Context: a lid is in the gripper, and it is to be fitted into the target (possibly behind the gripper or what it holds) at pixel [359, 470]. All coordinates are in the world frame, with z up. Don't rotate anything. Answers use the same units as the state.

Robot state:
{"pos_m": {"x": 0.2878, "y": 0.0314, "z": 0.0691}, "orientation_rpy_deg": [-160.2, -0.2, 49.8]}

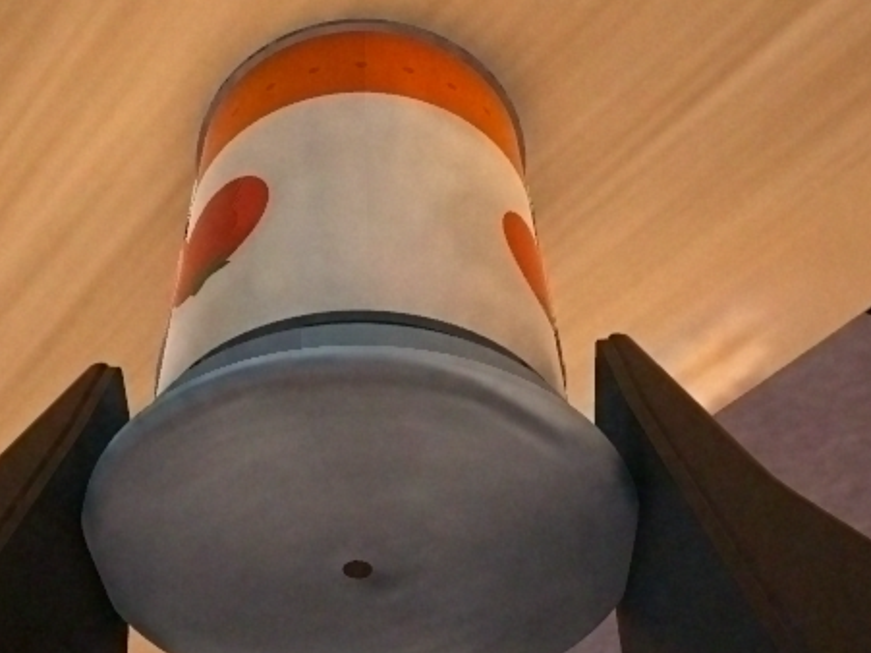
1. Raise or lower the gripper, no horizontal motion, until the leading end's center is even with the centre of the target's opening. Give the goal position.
{"x": 0.2878, "y": 0.0314, "z": 0.0553}
